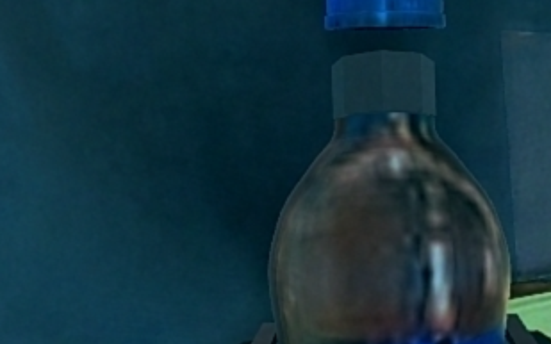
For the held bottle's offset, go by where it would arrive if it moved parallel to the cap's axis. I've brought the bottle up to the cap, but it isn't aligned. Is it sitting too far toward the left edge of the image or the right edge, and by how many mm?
The left edge, 1 mm
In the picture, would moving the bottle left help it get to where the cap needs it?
No
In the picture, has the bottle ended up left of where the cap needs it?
Yes
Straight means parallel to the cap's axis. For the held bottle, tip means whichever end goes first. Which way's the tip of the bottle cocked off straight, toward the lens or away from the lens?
Away
